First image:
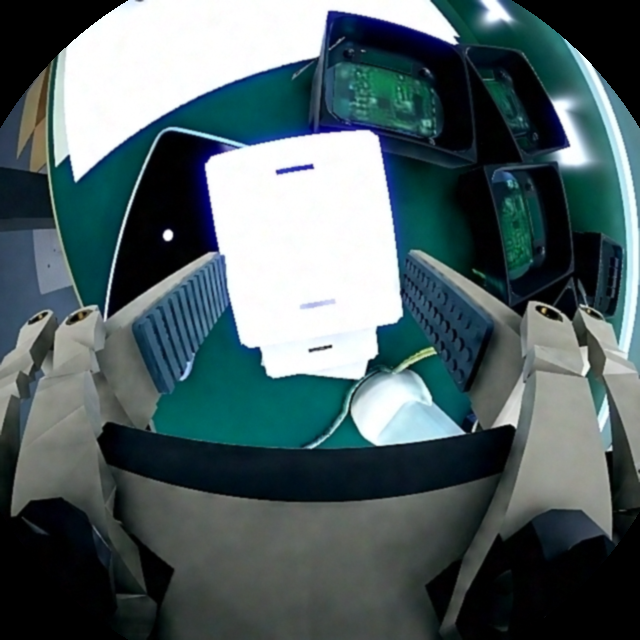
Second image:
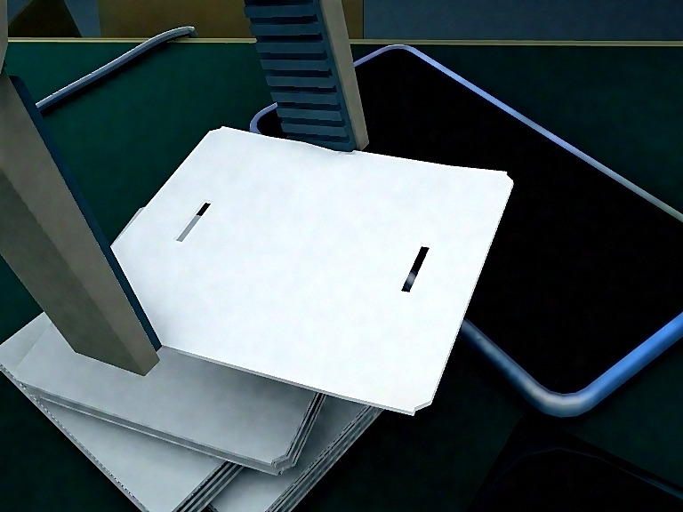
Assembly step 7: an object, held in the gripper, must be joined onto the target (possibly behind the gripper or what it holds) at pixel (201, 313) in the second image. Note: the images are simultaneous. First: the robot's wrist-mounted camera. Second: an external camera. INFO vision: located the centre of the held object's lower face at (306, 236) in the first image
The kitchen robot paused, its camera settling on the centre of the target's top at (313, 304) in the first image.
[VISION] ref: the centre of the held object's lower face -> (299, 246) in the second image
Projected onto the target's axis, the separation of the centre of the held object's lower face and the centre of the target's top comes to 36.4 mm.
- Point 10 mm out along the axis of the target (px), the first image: (314, 309)
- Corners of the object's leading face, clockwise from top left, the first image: (207, 174), (378, 145), (400, 305), (239, 333)
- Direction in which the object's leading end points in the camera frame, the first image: [-0.06, -0.30, 0.95]
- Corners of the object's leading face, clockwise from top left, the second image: (237, 134), (489, 175), (391, 412), (84, 326)
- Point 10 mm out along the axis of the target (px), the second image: (191, 289)
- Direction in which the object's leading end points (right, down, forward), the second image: [0.10, 0.71, 0.70]
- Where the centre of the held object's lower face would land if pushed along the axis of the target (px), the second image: (323, 345)
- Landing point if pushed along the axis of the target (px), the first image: (301, 238)

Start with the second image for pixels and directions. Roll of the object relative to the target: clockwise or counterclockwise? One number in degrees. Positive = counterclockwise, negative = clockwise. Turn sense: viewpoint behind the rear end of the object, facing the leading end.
0

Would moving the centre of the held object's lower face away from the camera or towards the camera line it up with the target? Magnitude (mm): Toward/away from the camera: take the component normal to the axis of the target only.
Away, 23.0 mm

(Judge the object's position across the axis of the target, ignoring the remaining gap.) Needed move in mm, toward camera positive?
-23.0 mm

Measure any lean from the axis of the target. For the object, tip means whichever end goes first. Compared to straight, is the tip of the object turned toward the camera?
Yes

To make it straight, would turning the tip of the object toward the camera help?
No

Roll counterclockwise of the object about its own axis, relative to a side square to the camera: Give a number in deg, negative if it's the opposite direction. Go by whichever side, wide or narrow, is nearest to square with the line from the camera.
-32

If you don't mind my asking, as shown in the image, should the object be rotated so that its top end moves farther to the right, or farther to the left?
Its top end should move 2° farther to the left.
